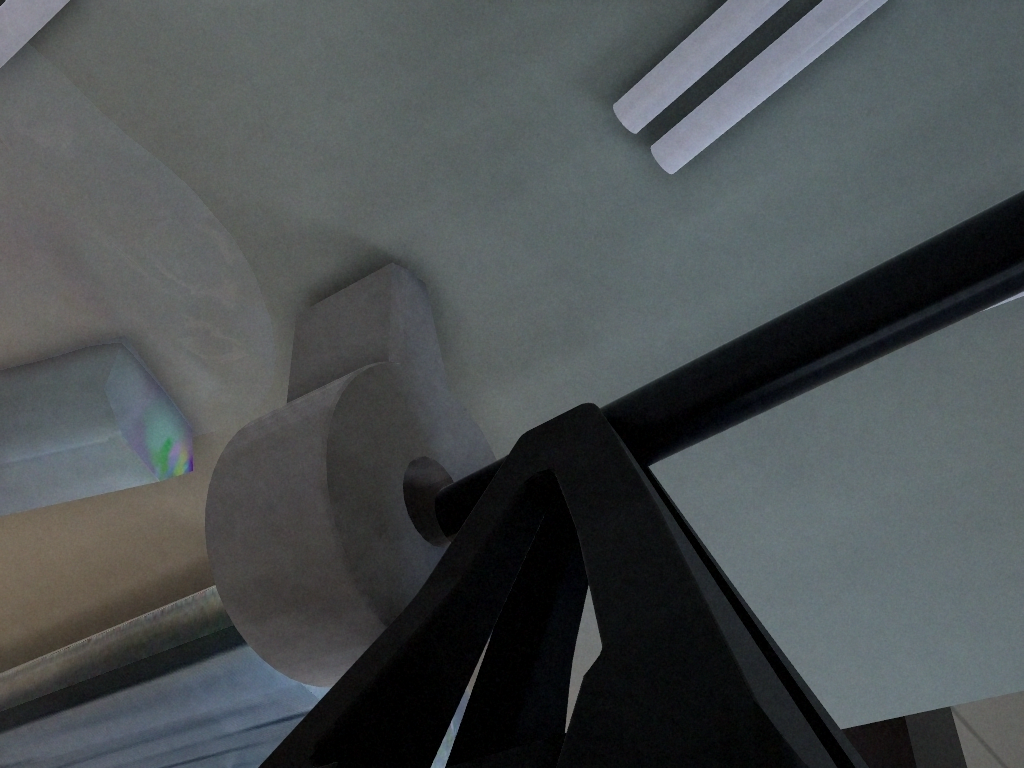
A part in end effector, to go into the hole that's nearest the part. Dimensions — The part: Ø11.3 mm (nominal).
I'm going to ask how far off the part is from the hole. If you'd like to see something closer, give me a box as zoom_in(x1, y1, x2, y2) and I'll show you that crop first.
zoom_in(330, 410, 680, 760)
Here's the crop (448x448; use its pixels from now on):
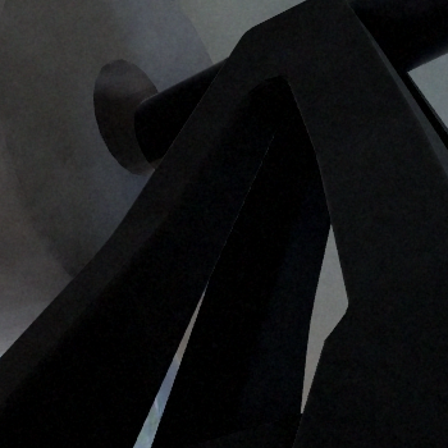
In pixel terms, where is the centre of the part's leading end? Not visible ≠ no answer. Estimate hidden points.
(162, 138)
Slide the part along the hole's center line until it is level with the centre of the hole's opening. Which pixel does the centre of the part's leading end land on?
(144, 145)
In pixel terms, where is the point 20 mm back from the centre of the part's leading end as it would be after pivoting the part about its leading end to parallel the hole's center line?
(288, 95)
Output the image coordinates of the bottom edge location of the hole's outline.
(152, 175)
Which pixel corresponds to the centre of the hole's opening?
(133, 116)
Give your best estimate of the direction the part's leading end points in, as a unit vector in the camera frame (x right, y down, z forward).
[-0.79, 0.44, 0.42]
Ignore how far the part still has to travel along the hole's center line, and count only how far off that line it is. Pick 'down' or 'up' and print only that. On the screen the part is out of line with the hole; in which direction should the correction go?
up
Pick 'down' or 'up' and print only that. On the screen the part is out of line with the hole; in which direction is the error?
down
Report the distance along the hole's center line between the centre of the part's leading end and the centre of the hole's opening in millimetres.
3 mm
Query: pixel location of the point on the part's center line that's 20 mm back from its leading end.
(283, 79)
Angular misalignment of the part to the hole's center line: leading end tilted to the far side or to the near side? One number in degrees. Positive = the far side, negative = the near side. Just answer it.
-1
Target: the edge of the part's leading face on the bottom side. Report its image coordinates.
(179, 178)
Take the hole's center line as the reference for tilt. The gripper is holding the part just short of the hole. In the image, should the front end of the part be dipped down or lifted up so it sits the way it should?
up
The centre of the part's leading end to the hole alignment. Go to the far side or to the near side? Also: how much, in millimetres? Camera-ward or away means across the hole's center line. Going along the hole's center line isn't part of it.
0 mm
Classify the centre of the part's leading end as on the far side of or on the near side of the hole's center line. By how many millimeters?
0 mm
